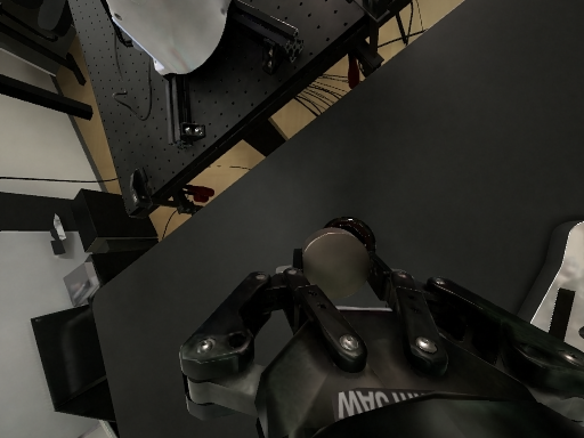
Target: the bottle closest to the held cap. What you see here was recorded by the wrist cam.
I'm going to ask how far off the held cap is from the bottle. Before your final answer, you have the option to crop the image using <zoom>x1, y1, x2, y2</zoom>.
<zoom>280, 190, 400, 310</zoom>
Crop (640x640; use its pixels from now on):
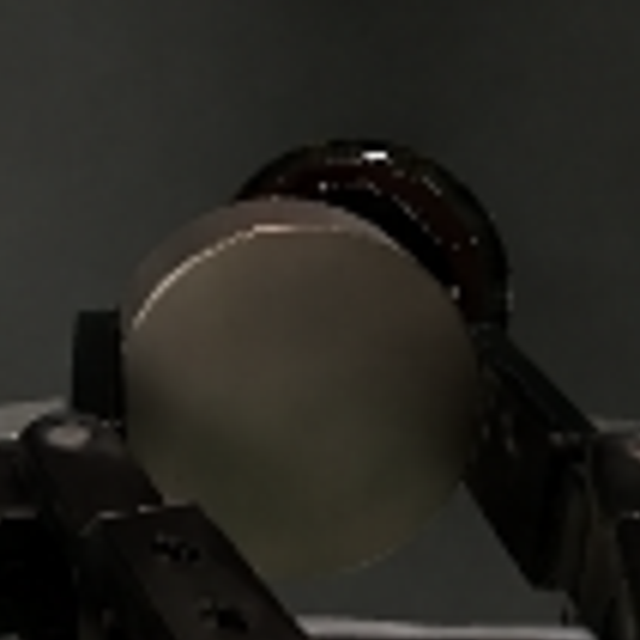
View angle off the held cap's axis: 24 deg
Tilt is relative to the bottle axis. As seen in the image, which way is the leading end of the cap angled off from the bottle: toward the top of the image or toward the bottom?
top
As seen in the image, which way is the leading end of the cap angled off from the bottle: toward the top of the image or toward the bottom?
top
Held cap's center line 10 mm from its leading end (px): [285, 387]
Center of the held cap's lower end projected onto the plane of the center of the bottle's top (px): [302, 342]
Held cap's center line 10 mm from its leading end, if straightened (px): [261, 370]
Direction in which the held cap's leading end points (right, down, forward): [0.02, -0.18, 0.98]
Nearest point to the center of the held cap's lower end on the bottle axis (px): [310, 306]
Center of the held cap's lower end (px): [273, 362]
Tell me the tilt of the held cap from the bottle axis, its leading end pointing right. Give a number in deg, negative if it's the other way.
-20
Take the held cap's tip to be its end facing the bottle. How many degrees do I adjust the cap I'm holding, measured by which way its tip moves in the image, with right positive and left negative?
20°
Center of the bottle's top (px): [333, 295]
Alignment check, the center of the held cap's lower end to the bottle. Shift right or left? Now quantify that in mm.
6.0 mm right
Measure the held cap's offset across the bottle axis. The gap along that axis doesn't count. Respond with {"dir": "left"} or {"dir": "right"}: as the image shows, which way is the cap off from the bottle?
{"dir": "left"}
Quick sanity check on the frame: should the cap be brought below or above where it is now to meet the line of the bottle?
Above
